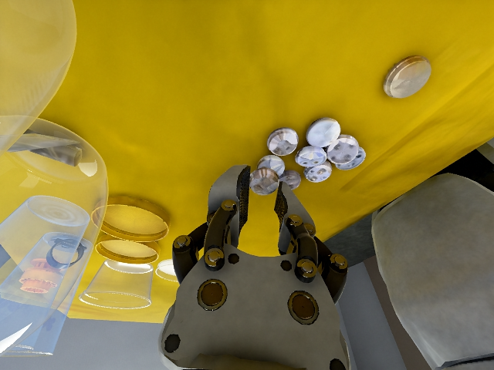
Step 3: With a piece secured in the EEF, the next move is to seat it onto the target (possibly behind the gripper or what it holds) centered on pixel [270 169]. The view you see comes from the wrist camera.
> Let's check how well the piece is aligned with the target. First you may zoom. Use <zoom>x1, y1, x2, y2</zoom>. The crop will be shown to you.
<zoom>210, 110, 310, 210</zoom>
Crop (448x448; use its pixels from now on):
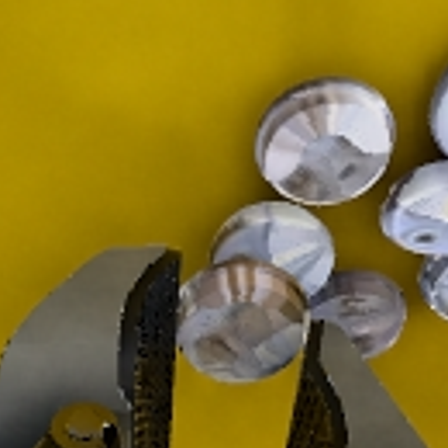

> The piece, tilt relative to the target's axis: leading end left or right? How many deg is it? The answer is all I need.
left, 1 degree

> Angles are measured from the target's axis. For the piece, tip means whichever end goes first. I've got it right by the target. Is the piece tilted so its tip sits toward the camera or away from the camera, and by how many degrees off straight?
Tip away from the camera, 9°

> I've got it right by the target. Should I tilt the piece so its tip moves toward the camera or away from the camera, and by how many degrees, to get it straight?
Tip toward the camera, 9°

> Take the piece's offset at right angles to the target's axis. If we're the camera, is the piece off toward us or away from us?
toward us
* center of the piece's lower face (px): [239, 314]
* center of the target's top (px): [271, 265]
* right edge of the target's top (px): [335, 257]
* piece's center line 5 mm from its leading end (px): [241, 331]
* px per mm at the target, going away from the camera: 3.5
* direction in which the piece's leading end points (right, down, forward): [-0.01, -0.63, 0.78]
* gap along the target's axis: 18 mm
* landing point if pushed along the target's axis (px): [233, 249]
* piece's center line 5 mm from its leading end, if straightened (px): [241, 334]
